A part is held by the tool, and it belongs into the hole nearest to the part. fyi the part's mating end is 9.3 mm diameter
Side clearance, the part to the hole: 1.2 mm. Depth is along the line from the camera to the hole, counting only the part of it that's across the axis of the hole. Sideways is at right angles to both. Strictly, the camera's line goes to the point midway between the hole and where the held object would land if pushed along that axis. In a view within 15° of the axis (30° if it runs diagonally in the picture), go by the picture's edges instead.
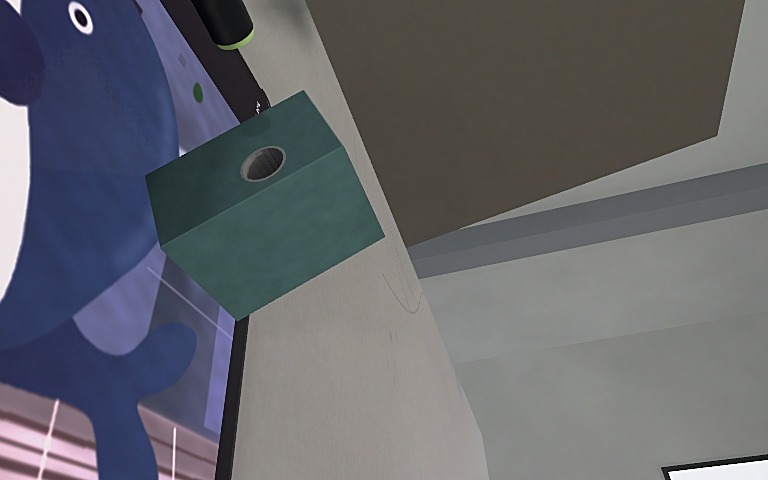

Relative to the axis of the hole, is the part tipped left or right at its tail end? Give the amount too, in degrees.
2° right
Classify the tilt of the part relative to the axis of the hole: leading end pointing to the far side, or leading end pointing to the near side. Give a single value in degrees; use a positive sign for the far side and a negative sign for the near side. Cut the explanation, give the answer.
+6
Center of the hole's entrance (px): (263, 163)
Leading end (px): (235, 37)
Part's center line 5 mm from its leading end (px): (225, 16)
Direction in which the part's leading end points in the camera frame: [0.19, 0.54, 0.82]
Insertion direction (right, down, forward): [0.27, 0.58, 0.76]
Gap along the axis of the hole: 34.6 mm
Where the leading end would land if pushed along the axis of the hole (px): (299, 151)
